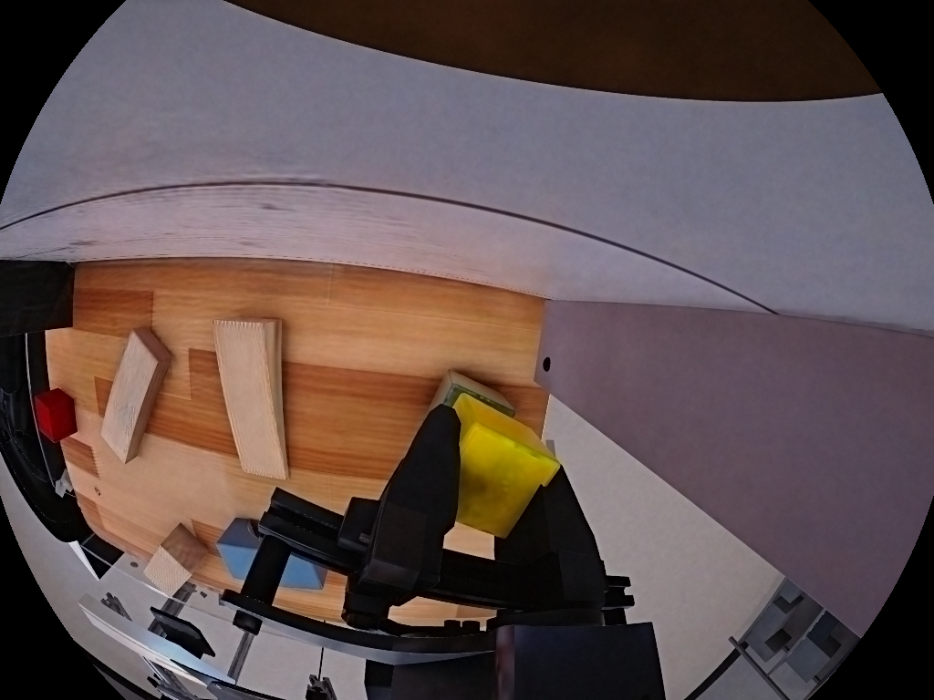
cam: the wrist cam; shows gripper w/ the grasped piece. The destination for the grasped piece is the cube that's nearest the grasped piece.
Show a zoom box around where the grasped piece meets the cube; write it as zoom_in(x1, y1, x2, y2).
zoom_in(360, 280, 580, 500)
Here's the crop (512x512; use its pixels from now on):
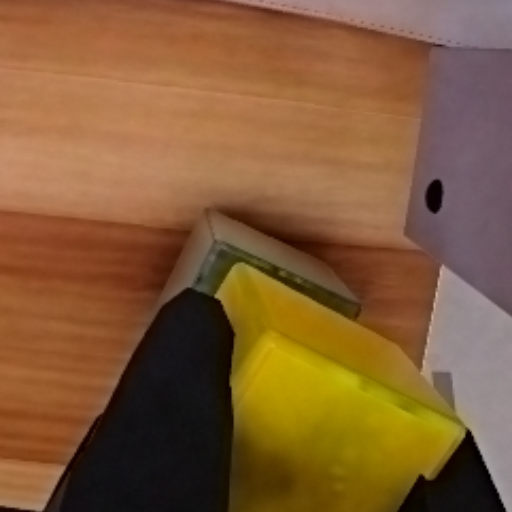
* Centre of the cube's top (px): (256, 345)
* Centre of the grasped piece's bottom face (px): (269, 383)
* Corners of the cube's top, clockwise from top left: (216, 238), (367, 306), (292, 440), (143, 382)
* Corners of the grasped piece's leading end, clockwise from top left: (235, 256), (400, 344), (299, 492), (135, 420)
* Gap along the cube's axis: 2.41 cm
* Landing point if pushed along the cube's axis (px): (248, 327)
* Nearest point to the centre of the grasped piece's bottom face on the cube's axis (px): (279, 405)

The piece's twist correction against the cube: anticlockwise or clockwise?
The twist correction is anticlockwise.

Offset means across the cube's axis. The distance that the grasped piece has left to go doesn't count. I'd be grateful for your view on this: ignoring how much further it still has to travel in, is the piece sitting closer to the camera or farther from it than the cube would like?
closer
